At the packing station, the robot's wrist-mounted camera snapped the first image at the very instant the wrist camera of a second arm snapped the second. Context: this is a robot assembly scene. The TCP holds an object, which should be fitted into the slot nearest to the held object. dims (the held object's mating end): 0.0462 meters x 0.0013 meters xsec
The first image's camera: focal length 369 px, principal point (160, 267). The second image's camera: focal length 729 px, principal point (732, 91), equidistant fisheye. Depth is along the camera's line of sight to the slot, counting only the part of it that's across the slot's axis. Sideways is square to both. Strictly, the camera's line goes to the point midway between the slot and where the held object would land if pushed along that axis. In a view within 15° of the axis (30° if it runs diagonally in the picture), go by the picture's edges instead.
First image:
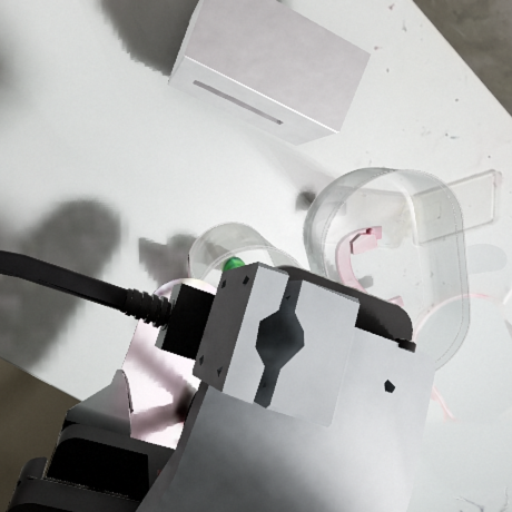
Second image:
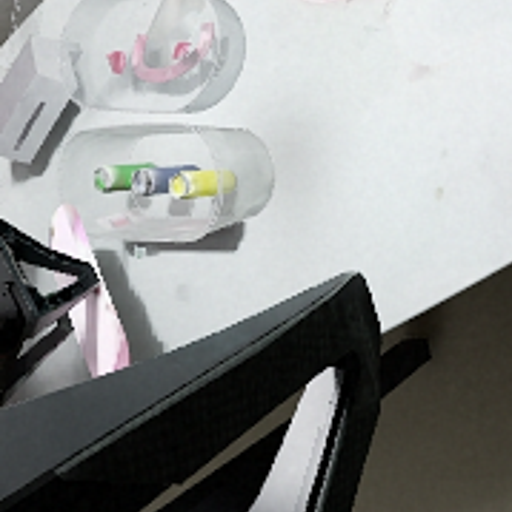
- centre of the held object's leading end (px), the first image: (201, 280)
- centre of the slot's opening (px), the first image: (239, 102)
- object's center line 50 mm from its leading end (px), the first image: (168, 369)
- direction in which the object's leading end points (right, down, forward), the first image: [0.34, -0.94, -0.07]
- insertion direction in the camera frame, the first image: [0.35, -0.93, -0.08]
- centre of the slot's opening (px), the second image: (28, 126)
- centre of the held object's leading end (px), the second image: (55, 212)
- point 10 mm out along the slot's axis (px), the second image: (31, 136)
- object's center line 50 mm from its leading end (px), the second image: (76, 275)
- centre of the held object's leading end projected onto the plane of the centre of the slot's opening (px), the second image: (28, 111)
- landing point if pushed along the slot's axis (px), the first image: (268, 110)
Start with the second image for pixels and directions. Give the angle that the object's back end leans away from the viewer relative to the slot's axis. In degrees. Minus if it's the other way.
-1
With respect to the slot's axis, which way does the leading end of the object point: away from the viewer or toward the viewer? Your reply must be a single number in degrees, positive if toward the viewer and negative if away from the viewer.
-1
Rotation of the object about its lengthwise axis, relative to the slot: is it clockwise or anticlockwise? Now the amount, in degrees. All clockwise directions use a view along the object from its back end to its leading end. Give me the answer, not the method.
anticlockwise, 1 degree
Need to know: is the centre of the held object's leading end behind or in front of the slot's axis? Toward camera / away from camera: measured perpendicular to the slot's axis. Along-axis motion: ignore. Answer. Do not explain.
in front
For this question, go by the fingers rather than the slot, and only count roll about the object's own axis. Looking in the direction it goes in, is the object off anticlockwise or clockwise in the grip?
clockwise
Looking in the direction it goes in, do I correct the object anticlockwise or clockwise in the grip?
anticlockwise
